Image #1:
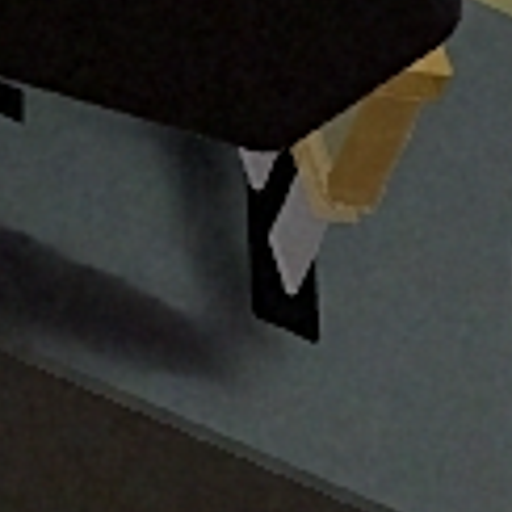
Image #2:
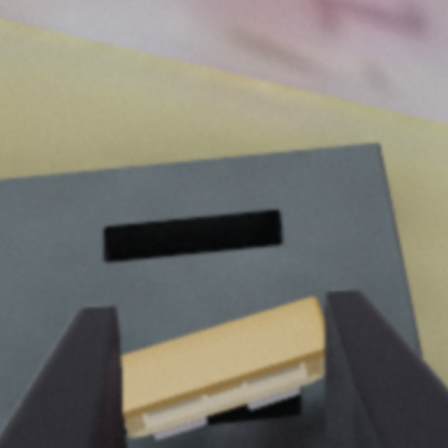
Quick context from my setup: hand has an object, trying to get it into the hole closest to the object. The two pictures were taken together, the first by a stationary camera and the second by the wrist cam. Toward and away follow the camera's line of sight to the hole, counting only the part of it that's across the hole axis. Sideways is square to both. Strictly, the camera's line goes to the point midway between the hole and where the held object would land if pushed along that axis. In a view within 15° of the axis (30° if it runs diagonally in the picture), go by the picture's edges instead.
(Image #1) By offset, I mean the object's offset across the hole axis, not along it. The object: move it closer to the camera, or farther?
Farther
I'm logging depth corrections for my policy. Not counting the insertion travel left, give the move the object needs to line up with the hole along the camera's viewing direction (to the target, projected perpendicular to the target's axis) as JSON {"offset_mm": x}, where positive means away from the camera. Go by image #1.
{"offset_mm": 2.9}
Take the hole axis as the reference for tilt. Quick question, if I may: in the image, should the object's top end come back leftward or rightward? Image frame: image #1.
It should come back 10° rightward.
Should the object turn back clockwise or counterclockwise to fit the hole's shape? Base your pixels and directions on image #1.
clockwise
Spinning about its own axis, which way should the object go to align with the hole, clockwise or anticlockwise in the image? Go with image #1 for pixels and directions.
It should go clockwise.
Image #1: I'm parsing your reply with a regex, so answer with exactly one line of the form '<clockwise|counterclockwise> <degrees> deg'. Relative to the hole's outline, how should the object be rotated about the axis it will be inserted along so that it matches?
clockwise 11 deg
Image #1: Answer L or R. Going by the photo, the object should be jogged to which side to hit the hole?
R
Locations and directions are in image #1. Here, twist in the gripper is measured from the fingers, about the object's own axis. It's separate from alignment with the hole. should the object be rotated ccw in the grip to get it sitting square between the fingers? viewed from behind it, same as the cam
no
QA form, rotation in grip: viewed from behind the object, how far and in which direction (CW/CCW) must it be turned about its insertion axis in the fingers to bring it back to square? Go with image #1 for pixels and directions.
13° CW
